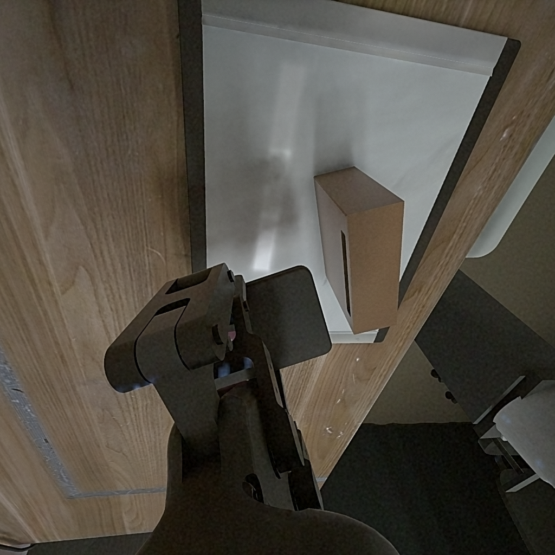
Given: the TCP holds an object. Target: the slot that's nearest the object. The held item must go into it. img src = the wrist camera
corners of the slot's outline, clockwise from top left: [340, 229], [345, 235], [350, 317], [347, 310]
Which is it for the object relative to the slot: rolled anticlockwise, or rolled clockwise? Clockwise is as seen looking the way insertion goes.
anticlockwise
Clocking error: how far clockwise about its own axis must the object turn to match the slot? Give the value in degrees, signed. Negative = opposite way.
12.1
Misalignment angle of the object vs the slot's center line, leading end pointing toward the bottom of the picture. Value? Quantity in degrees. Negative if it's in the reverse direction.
-5.2
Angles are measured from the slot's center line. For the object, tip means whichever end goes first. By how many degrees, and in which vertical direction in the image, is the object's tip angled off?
5.2° up
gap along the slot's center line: 21.5 mm
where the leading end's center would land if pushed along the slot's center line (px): [354, 301]
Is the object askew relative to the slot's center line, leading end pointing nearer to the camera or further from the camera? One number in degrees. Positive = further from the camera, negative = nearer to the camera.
-0.8
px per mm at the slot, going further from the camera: 0.3
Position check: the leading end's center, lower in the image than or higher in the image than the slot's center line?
lower
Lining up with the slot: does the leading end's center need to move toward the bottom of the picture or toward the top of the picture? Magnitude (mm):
up, 16.1 mm
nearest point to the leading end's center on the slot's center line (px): [314, 285]
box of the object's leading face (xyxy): [308, 265, 333, 348]
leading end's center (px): [321, 309]
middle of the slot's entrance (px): [346, 277]
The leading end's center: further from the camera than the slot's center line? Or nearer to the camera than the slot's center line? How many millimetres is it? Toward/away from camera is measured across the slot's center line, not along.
Can't tell exactly from this view: probably between 16.0 mm nearer and 4.0 mm nearer. A closer look or another angle would help.
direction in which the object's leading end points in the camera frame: [0.95, -0.32, -0.02]
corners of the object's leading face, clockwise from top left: [308, 265], [310, 269], [333, 348], [331, 342]
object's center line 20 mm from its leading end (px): [291, 319]
